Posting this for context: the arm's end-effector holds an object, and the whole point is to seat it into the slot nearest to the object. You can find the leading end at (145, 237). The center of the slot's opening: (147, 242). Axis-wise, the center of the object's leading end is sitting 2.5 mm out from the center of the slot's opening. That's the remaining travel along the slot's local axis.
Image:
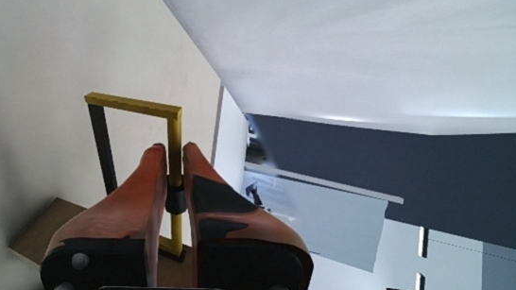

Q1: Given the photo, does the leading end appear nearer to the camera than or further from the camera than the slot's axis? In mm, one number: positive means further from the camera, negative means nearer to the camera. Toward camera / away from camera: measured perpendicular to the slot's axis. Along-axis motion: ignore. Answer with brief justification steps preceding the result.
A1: Leading end at (145, 237), slot at (147, 242)
Gap along the axis ≈ 2.5 mm
Pushed straight in, it lands at (145, 239)
Its miss has a component of 3.3 px further from the camera
Scale that way ≈ 1.33 px/mm
Offset = 3.3 / 1.33 = 2.5 mm
So: 2.5
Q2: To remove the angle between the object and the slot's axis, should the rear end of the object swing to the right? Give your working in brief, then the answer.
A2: Leading end at (145, 237)
50 mm back along its center line: (139, 187)
If it were straight, that would be at (132, 187)
The difference has a component of 6.7 px to the right
At about 1.65 px/mm, that's 6.7 / 1.65 = 4.1 mm
Its rear end leans asin(4.1 / 50) = 5° that way, so its leading end points to the left
So: No
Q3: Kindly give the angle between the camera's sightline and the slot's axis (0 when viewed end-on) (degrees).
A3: 33
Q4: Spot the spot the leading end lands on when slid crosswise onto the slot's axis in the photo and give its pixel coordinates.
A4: (146, 240)
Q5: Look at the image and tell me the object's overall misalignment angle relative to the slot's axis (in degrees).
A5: 5
